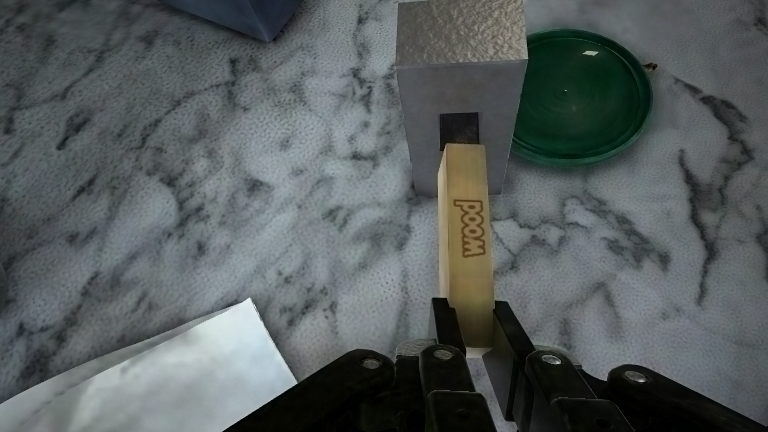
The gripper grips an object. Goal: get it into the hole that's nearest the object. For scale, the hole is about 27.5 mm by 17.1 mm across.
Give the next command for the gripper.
Turn the object 9 degrees counterclockwise, as seen from its back end. Then guide it straight in.

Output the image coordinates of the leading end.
(459, 160)

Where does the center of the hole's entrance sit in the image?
(459, 133)

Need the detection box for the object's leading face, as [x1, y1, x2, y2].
[437, 142, 485, 175]

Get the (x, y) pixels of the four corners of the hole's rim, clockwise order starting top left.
(437, 113), (483, 112), (479, 150), (439, 151)

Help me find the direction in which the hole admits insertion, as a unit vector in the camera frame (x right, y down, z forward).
[0.05, -0.91, 0.40]

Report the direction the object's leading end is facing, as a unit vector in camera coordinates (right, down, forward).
[0.03, -0.92, 0.40]

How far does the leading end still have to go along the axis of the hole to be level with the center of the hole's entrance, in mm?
12.3 mm

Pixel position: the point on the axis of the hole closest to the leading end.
(460, 159)

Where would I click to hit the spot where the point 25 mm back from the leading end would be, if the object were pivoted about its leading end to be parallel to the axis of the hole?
(461, 217)

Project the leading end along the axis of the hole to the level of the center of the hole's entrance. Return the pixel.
(459, 133)
